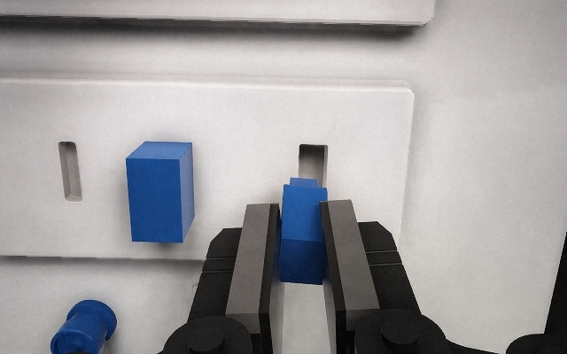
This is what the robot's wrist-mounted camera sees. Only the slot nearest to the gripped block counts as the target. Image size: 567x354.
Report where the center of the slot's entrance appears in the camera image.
(312, 180)
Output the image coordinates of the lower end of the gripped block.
(300, 213)
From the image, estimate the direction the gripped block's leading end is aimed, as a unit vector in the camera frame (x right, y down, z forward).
[0.02, -0.31, 0.95]
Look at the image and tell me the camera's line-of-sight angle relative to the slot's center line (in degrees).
19°
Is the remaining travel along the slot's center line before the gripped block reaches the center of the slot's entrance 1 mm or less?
no
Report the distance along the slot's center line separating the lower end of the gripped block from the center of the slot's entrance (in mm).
9.9 mm
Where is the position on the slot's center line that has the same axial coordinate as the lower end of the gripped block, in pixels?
(314, 193)
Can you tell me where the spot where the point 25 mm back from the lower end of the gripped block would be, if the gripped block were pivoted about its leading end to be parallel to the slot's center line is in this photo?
(303, 260)
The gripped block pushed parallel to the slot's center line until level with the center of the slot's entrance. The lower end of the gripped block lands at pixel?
(299, 199)
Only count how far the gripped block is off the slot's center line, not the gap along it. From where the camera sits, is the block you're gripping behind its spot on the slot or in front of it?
Behind
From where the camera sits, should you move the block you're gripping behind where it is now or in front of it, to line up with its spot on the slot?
In front
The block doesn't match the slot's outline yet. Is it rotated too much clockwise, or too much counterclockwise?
It's rotated too much clockwise.
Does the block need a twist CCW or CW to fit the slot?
It needs a 4° twist CCW.
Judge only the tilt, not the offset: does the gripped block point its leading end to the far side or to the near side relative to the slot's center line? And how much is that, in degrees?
0°
